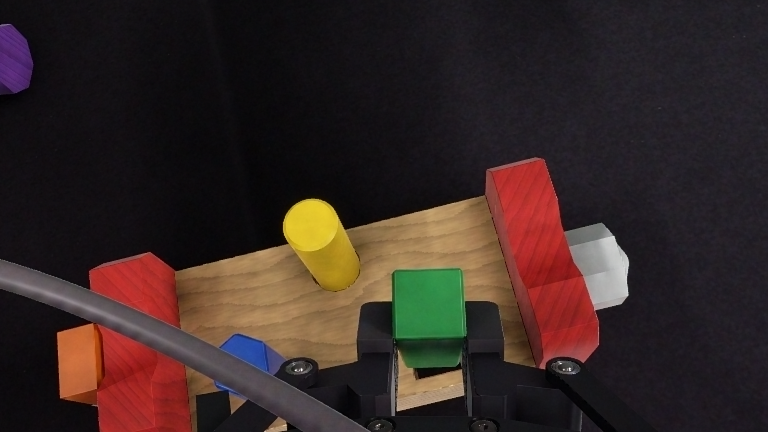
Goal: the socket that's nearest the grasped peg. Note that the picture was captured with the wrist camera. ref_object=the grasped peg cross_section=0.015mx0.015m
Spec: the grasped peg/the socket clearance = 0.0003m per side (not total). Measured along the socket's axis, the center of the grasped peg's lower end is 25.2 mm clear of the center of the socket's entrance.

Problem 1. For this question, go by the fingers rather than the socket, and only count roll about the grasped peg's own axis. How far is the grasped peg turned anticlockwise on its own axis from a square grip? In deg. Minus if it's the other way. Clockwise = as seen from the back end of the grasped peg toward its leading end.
1
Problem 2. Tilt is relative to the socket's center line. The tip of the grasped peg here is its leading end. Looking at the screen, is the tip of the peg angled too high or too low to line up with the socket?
Too high
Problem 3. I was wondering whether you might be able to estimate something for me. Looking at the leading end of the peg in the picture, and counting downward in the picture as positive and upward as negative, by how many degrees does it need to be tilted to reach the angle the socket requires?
+3°
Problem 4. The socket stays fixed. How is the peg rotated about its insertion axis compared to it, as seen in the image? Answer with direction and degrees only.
clockwise 12 degrees
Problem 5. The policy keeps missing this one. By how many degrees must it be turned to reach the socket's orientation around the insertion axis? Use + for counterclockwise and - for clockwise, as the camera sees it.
12°
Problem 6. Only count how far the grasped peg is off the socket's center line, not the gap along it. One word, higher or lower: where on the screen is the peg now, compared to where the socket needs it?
lower
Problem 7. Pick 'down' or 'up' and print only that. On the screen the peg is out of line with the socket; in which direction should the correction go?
up
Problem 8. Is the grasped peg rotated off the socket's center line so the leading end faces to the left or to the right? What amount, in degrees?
left, 3°
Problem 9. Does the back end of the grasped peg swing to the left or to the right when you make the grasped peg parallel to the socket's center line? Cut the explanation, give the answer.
left
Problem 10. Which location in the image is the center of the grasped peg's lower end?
[430, 340]
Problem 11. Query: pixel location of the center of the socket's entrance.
[434, 349]
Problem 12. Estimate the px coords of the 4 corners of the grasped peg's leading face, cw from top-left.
[402, 314], [456, 312], [459, 367], [404, 368]
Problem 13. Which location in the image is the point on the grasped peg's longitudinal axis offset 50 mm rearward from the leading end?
[428, 306]
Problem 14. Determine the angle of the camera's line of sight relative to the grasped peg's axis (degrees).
8°
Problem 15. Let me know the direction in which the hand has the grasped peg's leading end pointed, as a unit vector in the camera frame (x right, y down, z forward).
[0.07, 0.31, 0.95]
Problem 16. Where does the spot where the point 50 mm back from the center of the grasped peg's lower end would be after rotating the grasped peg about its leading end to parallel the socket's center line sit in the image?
[417, 294]
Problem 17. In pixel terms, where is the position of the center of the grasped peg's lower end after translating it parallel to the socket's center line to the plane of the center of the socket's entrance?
[435, 356]
